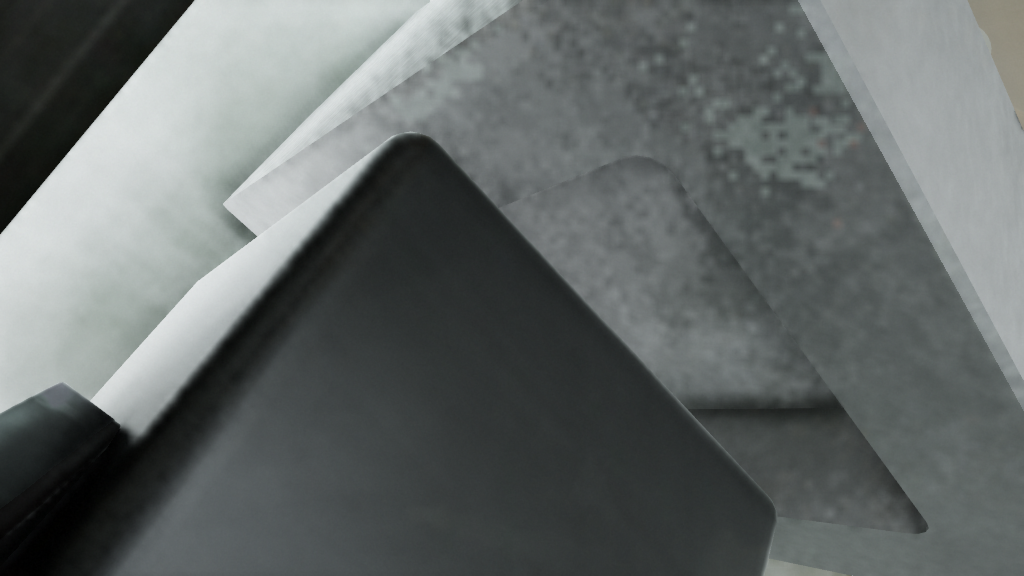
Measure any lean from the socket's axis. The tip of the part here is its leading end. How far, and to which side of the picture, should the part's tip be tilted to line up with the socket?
3° to the right
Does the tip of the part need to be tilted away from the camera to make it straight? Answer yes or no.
no
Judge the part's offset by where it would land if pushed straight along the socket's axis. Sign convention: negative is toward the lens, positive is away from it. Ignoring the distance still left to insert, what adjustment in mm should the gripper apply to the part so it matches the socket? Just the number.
2.4
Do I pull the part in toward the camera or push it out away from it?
Push it out away from the camera, 2.4 mm.
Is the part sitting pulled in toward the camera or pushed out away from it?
Pulled in toward the camera, 2.4 mm.
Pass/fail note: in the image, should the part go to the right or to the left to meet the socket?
To the right
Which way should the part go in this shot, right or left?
It should go right.
